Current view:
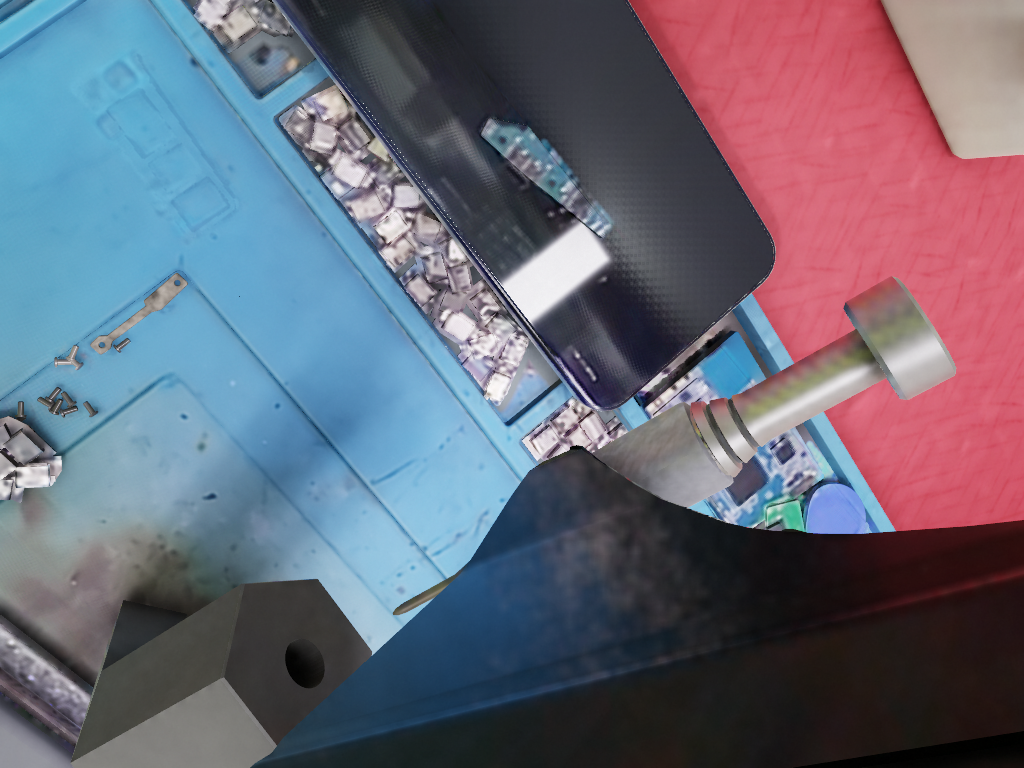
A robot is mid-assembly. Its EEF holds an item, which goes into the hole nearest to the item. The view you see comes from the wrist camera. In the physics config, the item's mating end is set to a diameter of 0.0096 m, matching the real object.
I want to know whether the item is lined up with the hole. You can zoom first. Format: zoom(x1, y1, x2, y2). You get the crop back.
zoom(270, 508, 530, 768)
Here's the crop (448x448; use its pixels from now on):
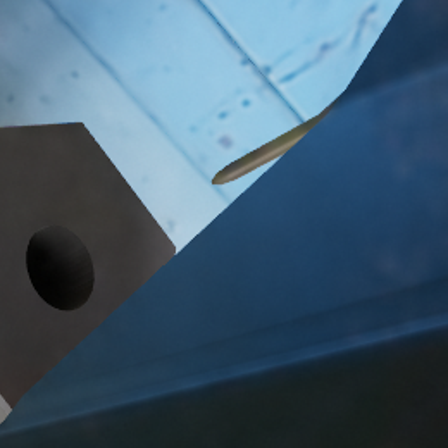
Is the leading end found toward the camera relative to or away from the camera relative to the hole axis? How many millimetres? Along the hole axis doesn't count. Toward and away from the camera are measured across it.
away, 4.8 mm
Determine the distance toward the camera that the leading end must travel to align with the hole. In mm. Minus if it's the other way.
4.8
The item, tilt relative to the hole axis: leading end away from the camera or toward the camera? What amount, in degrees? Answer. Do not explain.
toward, 5 deg
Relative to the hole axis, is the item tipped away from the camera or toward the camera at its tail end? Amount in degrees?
away, 5 deg
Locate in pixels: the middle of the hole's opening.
(60,267)
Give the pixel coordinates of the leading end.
(212,182)
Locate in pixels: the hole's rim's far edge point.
(88,252)
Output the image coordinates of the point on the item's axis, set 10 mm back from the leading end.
(280,145)
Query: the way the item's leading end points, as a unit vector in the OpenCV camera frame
[-0.80, 0.50, 0.33]
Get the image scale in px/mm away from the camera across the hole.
6.3
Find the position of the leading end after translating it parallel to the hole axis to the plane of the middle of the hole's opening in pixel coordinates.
(86,251)
